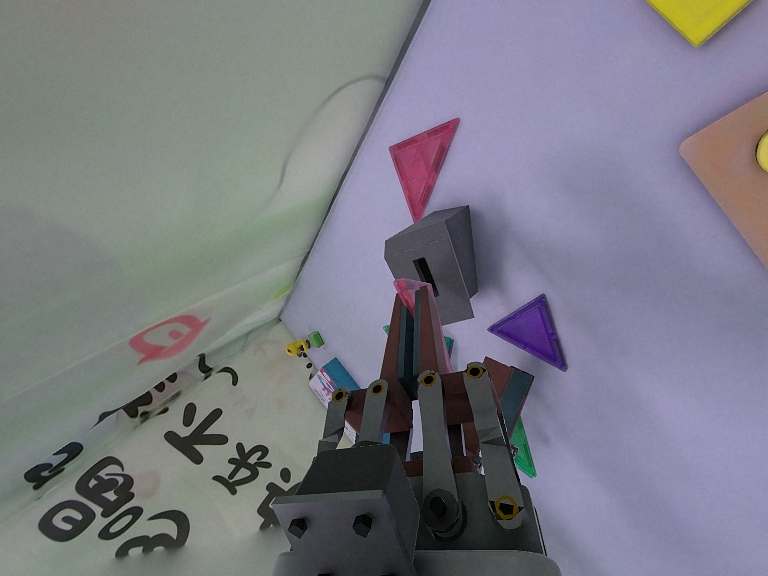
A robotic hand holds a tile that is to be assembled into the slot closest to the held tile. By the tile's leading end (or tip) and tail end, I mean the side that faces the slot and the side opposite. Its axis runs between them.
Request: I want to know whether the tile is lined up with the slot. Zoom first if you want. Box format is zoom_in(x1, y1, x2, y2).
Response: zoom_in(380, 220, 480, 320)
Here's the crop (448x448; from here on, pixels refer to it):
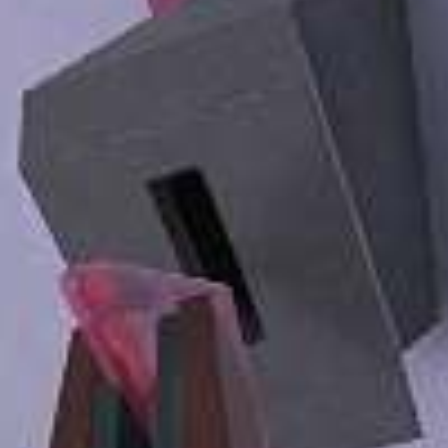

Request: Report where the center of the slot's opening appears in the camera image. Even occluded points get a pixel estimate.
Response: [209, 264]

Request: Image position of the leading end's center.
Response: [212, 291]

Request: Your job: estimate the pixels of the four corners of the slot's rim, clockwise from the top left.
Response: [144, 181], [199, 164], [269, 339], [218, 353]

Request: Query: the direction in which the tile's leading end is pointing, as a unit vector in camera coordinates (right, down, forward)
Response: [0.09, -0.66, 0.74]

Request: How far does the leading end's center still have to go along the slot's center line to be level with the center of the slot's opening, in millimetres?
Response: 10 mm

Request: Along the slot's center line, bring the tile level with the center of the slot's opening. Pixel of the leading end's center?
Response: [208, 253]

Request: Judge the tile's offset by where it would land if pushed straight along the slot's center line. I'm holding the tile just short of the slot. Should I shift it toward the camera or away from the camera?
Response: I should shift it away from the camera.

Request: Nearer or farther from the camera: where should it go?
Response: farther

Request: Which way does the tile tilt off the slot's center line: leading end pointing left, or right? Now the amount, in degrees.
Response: 3.5 degrees right
